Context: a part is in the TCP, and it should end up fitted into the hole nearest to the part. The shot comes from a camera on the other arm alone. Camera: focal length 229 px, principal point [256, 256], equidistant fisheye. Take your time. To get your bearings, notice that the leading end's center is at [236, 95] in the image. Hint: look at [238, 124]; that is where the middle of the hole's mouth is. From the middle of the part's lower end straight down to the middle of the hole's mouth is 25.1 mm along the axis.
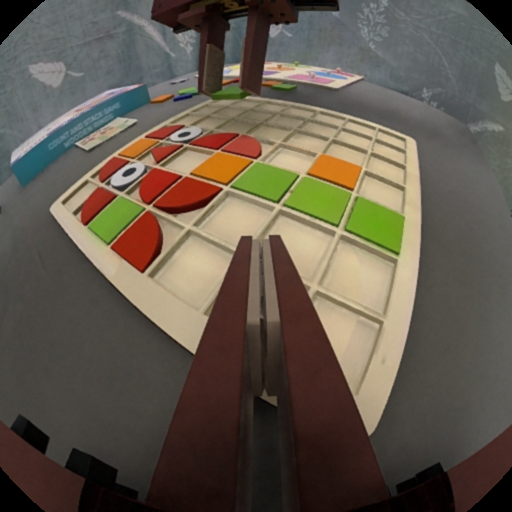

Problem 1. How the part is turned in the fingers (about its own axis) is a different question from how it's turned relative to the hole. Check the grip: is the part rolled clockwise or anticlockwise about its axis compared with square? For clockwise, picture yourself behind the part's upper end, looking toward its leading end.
Clockwise
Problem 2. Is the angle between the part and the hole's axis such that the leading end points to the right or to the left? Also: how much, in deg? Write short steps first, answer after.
Leading end at [236, 95]
10 mm back along its center line: [234, 82]
If it were straight, that would be at [235, 82]
The difference has a component of 1.0 px to the left
At about 1.41 px/mm, that's 1.0 / 1.41 = 0.7 mm
Its upper end leans asin(0.7 / 10) = 4° that way, so its leading end points to the right
Final answer: Right, 4 degrees
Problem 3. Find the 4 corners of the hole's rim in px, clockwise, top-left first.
[214, 128], [235, 117], [262, 121], [243, 133]
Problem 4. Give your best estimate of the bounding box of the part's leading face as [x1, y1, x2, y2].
[211, 91, 260, 100]
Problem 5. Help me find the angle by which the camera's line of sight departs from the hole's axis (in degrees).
69 degrees
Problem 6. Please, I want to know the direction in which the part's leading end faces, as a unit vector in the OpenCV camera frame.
[0.11, 0.60, 0.79]
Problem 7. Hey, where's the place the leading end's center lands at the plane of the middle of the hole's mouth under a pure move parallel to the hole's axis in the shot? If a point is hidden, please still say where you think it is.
[238, 124]
